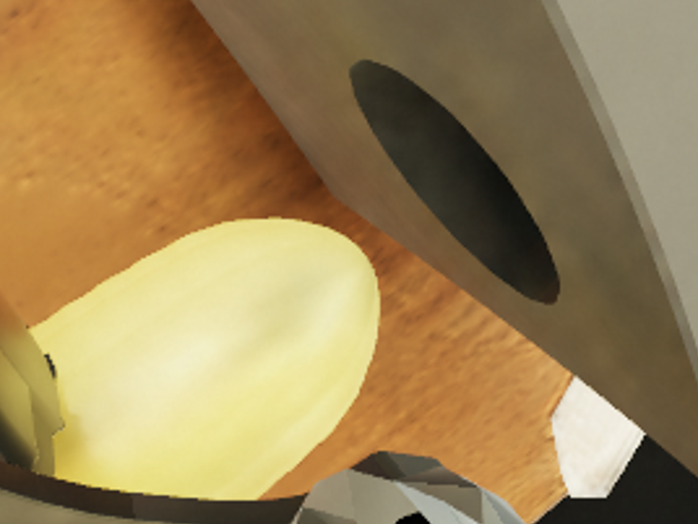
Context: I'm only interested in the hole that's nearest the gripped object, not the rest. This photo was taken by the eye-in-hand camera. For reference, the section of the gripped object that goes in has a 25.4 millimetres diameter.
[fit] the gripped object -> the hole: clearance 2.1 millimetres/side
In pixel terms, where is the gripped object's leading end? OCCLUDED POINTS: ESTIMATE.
(363, 255)
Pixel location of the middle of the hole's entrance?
(452, 183)
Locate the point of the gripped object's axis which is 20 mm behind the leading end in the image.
(218, 363)
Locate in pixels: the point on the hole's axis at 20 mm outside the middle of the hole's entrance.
(296, 315)
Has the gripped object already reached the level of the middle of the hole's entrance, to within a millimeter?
No
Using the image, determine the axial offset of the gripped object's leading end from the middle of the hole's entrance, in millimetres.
9.1
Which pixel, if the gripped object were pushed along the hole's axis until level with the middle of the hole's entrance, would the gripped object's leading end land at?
(424, 203)
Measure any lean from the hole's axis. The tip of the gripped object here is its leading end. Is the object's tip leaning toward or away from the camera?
It's leaning away from the camera.
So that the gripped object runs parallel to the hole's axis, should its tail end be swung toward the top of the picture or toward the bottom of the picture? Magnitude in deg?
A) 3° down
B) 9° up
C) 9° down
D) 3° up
A
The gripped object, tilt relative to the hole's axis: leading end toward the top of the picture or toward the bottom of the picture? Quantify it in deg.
3° down
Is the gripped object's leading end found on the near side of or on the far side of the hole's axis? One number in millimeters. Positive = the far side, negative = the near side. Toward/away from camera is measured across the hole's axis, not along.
14.9
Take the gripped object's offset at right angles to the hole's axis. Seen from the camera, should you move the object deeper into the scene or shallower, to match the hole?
Shallower
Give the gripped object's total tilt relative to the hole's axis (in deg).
4
